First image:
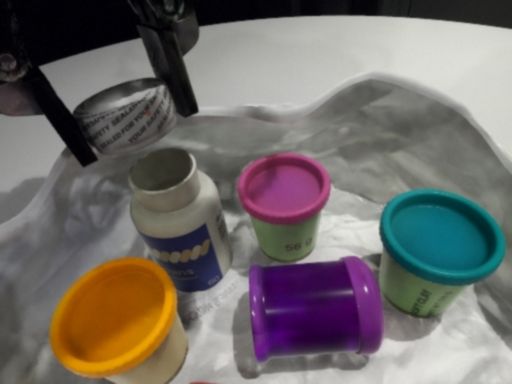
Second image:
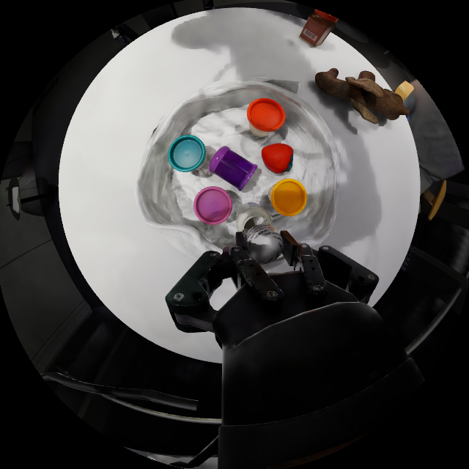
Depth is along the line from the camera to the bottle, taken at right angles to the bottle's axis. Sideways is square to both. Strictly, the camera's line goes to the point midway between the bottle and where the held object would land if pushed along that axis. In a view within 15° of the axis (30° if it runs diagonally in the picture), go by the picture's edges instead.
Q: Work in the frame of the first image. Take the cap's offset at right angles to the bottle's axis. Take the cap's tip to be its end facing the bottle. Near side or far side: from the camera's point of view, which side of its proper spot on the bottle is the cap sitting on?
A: Far side
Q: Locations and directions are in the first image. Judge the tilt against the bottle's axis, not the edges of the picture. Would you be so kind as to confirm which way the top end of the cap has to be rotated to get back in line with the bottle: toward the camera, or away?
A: Toward
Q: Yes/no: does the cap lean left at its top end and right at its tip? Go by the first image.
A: yes
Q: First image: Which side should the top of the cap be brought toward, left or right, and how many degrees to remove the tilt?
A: Right, 3°
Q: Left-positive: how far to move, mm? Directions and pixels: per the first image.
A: -4.0 mm
